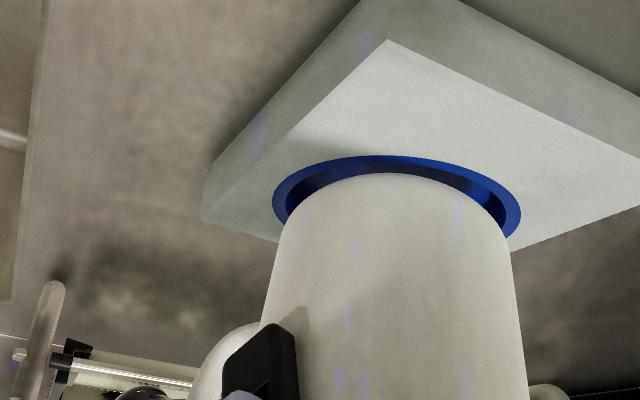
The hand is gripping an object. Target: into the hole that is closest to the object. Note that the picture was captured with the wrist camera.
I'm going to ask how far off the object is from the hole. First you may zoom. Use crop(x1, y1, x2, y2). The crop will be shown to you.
crop(200, 20, 580, 400)
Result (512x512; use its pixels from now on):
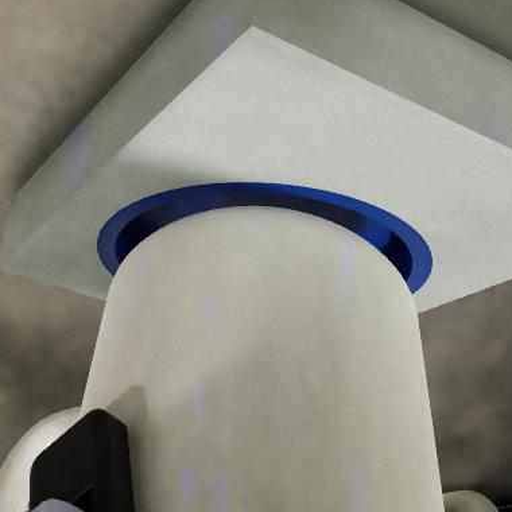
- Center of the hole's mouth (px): [260, 265]
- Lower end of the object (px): [258, 316]
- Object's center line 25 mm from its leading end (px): [252, 386]
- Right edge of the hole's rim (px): [410, 274]
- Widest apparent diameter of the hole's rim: 298 px
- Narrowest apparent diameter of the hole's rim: 125 px
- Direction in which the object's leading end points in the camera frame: [0.15, -0.65, 0.75]
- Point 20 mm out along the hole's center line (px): [256, 329]
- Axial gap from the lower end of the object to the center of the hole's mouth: 0.018 m
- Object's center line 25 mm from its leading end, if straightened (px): [253, 404]
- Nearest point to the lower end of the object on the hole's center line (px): [256, 322]
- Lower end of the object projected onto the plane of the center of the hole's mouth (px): [262, 258]
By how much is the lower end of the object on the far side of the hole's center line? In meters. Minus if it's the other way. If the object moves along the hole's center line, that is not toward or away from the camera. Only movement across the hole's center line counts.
-0.005
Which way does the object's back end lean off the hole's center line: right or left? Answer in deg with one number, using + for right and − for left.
-1.1
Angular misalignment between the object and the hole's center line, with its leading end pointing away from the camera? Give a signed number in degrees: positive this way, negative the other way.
23.1
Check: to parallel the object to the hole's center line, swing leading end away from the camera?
No
